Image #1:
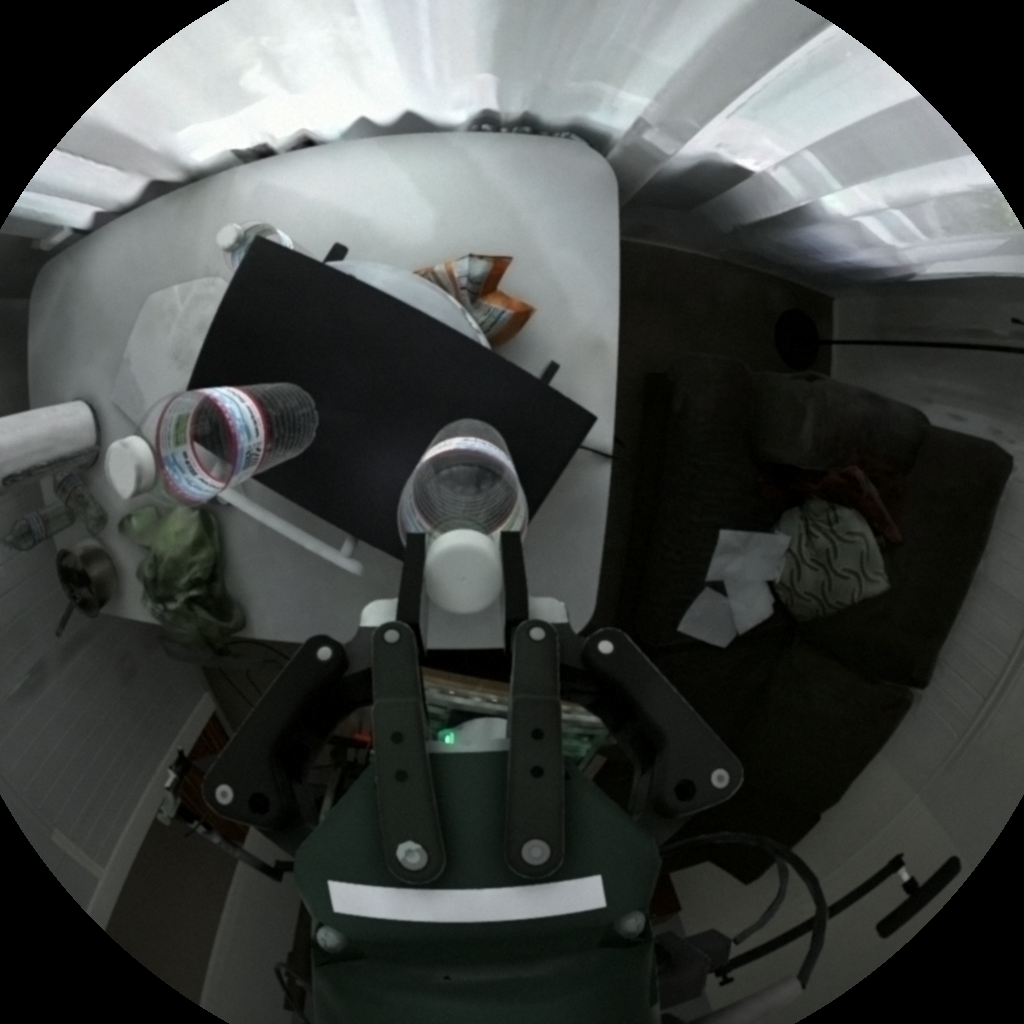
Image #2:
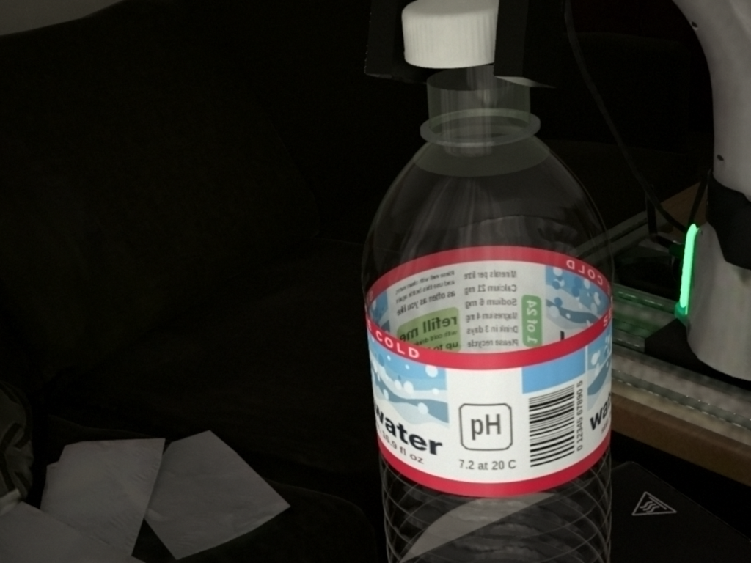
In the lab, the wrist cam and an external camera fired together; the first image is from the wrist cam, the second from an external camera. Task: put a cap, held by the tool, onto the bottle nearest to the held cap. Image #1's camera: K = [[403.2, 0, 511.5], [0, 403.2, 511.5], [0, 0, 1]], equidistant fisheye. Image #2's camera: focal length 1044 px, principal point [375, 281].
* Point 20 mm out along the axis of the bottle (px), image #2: [475, 38]
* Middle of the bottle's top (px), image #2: [479, 123]

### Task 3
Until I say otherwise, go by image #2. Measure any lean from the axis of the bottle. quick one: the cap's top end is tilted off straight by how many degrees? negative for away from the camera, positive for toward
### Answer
+1.5°

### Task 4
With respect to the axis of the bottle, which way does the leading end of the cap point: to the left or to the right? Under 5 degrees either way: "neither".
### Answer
neither
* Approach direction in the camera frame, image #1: [-0.09, -0.33, 0.94]
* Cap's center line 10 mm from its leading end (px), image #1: [463, 579]
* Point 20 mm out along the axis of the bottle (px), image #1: [457, 573]
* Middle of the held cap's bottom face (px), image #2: [464, 51]
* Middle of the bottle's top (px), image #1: [459, 549]
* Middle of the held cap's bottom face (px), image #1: [463, 566]
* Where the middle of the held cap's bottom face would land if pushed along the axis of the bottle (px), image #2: [468, 124]
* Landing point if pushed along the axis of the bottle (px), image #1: [464, 546]
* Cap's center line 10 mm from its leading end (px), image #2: [460, 7]

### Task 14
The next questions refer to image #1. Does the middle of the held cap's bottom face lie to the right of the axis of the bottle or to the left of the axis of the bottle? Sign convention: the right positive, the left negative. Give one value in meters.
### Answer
+0.002
